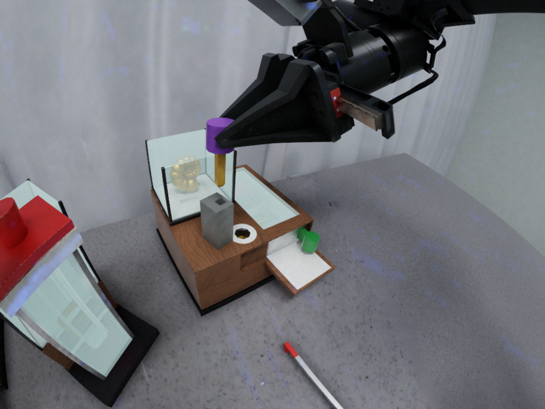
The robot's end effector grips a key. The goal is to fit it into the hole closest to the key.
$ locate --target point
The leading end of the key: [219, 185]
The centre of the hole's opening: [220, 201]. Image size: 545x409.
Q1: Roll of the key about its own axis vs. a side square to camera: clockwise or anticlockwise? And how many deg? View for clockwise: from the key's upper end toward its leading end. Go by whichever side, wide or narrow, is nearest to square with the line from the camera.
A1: Can't tell exactly from this view: somewhere between 14° anticlockwise and 65° anticlockwise. A closer look or another angle would help.
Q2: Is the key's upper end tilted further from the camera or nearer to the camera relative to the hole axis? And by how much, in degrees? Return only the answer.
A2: 0°
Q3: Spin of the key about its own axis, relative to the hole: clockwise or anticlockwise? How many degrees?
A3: Hard to tell from this view: probably between 46° clockwise and 4° anticlockwise. A closer look or another angle would help.
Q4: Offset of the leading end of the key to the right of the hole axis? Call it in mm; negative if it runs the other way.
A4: -1
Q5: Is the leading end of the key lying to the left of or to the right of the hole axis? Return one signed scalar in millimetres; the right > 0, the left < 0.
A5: -1
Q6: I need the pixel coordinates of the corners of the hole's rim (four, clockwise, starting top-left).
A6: [214, 201], [221, 197], [226, 201], [220, 205]
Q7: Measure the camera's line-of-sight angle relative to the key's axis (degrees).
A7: 57
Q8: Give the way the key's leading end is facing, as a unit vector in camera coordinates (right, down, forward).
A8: [-0.12, 0.79, 0.59]
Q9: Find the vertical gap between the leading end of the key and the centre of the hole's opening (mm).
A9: 17
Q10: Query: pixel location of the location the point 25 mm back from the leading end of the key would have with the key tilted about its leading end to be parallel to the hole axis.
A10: [220, 159]
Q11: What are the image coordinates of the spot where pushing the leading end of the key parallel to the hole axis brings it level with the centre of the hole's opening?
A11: [219, 201]
